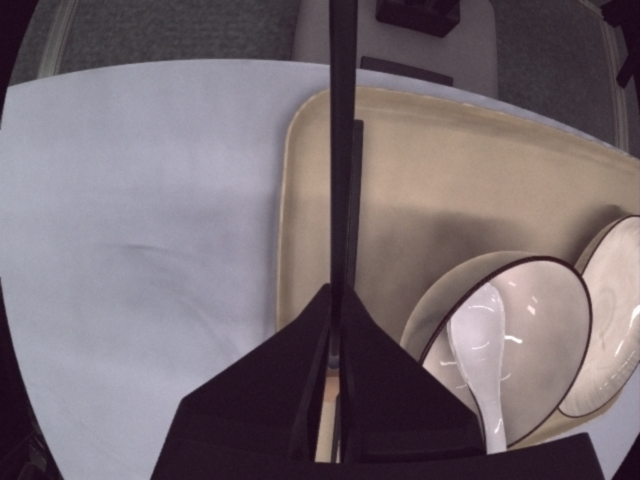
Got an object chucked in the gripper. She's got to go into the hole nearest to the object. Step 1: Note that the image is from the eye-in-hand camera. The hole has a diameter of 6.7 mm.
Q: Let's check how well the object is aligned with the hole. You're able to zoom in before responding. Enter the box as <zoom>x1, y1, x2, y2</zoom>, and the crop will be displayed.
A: <zoom>270, 310, 370, 410</zoom>
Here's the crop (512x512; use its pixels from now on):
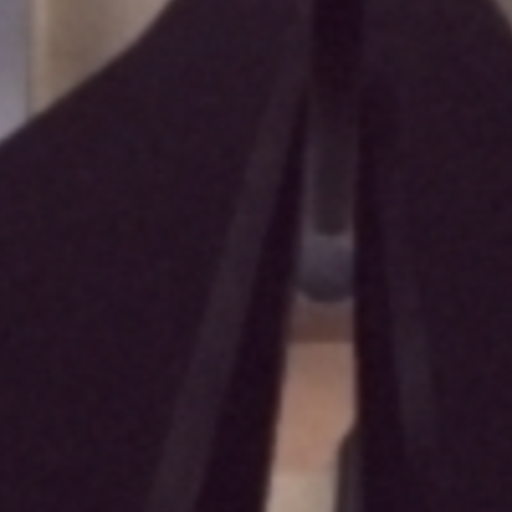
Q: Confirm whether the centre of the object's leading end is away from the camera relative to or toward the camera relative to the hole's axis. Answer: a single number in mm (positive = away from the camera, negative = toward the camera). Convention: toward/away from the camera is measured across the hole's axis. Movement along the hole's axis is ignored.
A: -3.2
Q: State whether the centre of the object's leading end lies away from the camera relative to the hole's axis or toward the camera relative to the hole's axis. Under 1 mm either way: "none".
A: Toward
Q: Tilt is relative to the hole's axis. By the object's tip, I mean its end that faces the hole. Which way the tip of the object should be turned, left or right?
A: It should be turned to the left.
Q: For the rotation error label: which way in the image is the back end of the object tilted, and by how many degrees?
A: Left, 7°
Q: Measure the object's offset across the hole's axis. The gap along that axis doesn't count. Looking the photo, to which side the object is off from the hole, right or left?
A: Left
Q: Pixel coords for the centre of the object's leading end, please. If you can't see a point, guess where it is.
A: [330, 220]
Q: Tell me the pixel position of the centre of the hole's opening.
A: [326, 271]
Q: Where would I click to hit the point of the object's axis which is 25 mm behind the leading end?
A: [338, 53]
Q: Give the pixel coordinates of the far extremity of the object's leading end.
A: [337, 198]
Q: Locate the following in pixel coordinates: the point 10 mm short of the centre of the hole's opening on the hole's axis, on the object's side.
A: [342, 221]
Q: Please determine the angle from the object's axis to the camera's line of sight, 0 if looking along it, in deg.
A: 28°
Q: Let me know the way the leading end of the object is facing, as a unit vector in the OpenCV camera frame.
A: [0.02, 0.75, 0.66]
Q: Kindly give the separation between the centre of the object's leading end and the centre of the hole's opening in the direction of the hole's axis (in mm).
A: 15.4 mm
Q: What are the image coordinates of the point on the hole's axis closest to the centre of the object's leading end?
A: [351, 191]
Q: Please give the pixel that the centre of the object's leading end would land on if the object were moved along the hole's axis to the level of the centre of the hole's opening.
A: [306, 298]
